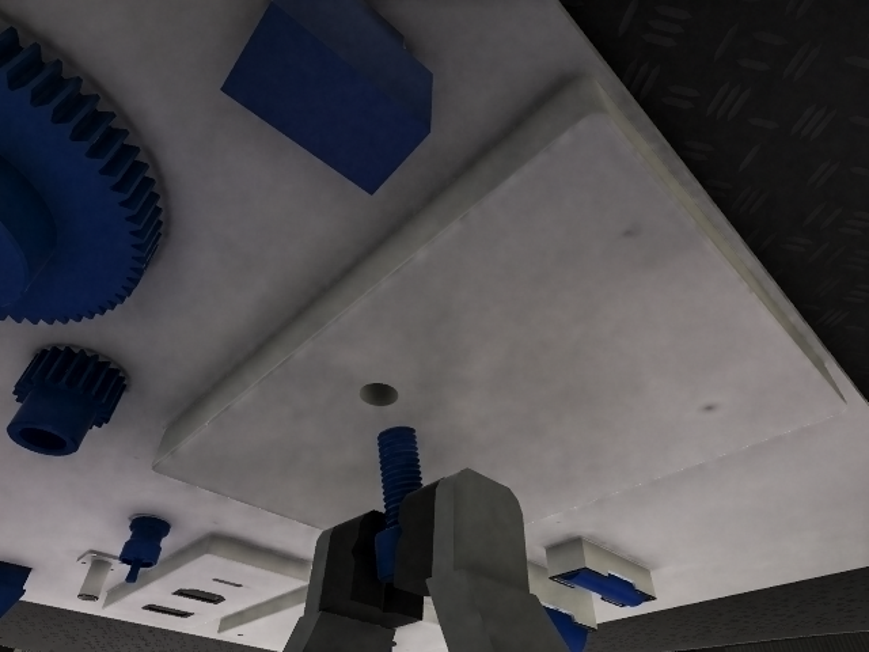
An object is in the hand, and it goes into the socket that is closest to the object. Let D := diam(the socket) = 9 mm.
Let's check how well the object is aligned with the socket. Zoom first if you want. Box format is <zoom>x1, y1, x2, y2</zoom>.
<zoom>290, 320, 500, 530</zoom>
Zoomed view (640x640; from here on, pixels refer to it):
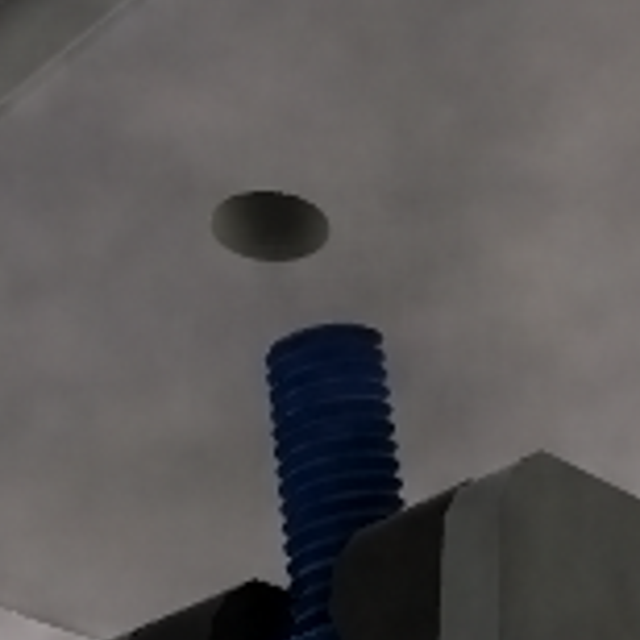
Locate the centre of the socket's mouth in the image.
(269, 228)
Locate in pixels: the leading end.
(323, 344)
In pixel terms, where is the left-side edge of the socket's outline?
(209, 224)
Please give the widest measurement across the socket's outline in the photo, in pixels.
119
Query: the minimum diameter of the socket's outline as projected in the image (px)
68
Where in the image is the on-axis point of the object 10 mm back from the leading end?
(340, 487)
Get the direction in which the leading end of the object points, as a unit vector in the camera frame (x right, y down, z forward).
[-0.15, -0.84, 0.52]
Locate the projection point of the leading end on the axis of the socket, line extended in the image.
(254, 371)
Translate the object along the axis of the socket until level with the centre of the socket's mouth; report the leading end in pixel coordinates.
(334, 199)
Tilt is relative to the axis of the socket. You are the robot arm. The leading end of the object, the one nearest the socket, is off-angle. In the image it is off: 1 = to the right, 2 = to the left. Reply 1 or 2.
2
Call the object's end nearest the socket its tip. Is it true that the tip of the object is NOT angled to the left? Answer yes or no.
no
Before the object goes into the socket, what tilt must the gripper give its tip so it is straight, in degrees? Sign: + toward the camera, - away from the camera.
-10°
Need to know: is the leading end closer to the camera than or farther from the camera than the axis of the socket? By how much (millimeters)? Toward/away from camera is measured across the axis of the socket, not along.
4 mm closer
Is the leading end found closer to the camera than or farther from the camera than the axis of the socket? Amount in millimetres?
4 mm closer
